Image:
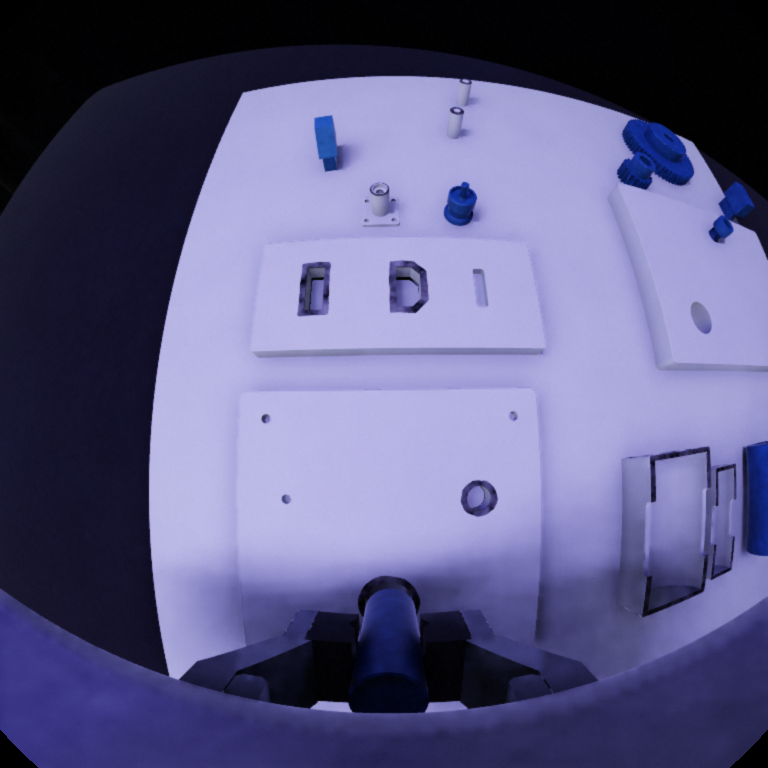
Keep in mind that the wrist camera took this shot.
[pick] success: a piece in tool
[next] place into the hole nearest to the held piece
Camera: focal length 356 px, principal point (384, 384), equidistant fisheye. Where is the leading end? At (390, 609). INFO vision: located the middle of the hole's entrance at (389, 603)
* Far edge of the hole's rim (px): (389, 624)
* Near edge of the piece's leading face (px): (390, 588)
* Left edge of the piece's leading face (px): (365, 609)
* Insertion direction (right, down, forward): [0.02, 0.22, 0.97]
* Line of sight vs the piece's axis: 24.3°
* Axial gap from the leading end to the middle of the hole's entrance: 13 mm
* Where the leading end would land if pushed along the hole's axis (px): (390, 595)

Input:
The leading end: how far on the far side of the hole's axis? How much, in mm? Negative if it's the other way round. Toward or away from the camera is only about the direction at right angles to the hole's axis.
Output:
-3

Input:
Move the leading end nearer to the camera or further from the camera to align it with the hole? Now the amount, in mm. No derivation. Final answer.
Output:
Further, 3 mm
